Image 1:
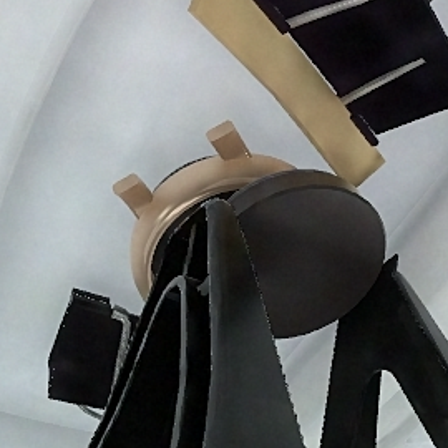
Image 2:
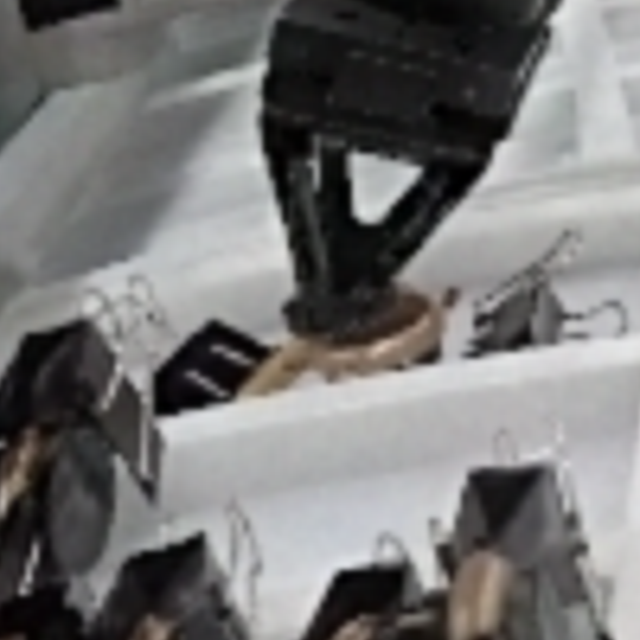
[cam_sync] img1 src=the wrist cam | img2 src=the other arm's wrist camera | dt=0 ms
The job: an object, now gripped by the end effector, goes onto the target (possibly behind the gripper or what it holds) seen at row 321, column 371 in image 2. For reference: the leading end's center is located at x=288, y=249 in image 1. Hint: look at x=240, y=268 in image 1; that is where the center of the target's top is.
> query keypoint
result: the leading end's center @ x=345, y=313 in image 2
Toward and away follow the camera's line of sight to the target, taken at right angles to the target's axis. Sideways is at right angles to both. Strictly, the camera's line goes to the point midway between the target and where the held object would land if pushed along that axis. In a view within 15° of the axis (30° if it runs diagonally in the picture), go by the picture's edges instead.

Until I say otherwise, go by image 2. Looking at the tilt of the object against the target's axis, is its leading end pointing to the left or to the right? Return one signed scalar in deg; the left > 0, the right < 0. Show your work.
Leading end at x=345, y=313
10 mm back along its center line: x=337, y=283
If it were straight, that would be at x=337, y=283
The difference has a component of 0.0 px to the left
At about 3.56 px/mm, that's 0.0 / 3.56 = 0.0 mm
Its tail end leans asin(0.0 / 10) = 0° that way
Answer: 0
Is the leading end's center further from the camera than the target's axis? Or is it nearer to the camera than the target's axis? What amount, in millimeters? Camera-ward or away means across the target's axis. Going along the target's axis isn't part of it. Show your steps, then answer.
Image 2: leading end at x=345, y=313, target at x=371, y=321
Image 1: leading end at x=288, y=249, target at x=240, y=268
Let g be the gap along the axis, d the offset away from image 2's camera, and s the offset to the right in image 2
s ≈ -6.6 mm
In image 2 it looks 4.6 mm out along the axis: 0.92 g + 0.38 d = 4.6
In image 1 it looks 9.6 mm across the axis (right is positive): 0.85 d - 0.53 s = 9.6
Solving: g = 2.0 mm, d = 7.2 mm
Answer: Further, 7.2 mm
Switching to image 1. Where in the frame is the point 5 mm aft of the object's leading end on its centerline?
x=296, y=265
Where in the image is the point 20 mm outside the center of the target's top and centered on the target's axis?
x=269, y=343
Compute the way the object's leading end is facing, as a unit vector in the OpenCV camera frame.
[-0.35, -0.58, 0.74]
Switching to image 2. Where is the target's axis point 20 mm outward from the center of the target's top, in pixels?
x=356, y=260
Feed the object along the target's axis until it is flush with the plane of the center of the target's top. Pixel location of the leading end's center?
x=346, y=319
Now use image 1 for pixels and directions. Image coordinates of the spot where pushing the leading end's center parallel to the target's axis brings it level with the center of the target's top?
x=285, y=243
